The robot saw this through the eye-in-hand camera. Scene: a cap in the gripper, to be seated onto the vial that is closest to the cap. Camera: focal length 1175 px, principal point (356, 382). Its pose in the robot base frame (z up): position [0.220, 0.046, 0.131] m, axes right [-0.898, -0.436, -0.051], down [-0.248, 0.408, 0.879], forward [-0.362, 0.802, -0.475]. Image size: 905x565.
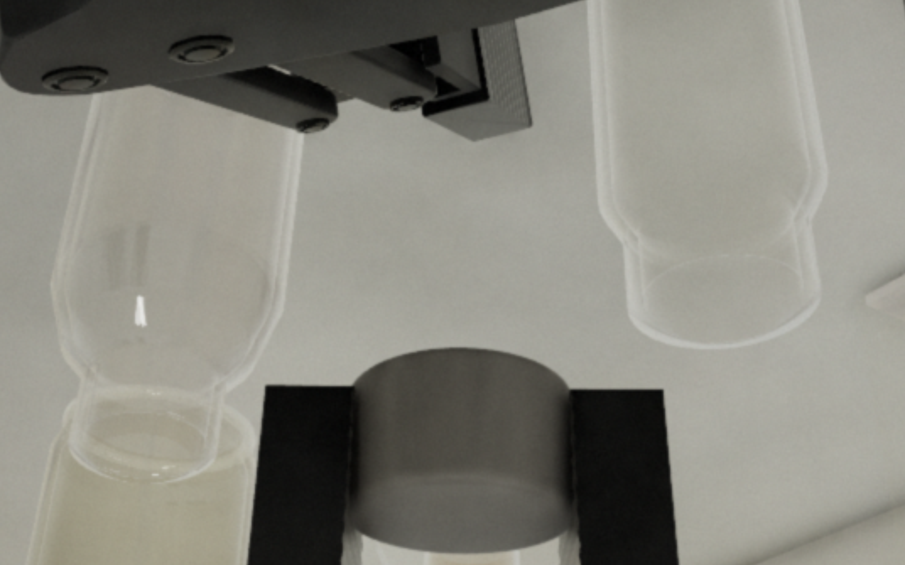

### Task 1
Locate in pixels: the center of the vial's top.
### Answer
(725, 317)

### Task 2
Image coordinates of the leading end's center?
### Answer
(459, 395)

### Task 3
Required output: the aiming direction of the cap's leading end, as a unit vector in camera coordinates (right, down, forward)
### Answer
[0.05, -0.90, 0.43]

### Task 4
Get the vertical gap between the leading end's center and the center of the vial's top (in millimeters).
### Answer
4.7 mm

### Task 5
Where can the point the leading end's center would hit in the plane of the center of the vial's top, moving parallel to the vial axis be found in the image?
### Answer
(459, 351)

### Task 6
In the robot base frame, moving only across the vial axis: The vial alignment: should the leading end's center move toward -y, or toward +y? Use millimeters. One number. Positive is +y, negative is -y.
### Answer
-16.9

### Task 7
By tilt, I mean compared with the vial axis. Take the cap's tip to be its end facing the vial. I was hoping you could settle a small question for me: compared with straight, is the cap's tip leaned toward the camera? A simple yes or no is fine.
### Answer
Yes

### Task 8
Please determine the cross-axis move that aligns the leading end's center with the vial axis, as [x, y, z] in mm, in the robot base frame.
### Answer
[-16.7, -16.9, 0.0]

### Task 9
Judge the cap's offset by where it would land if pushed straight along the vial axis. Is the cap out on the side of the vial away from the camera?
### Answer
Yes

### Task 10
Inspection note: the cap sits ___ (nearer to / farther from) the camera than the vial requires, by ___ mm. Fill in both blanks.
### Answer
Farther from, 3.4 mm

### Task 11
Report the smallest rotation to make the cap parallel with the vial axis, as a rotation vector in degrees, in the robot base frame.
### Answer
[2, 1, 0]

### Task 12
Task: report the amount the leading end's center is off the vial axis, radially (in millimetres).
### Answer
23.8 mm
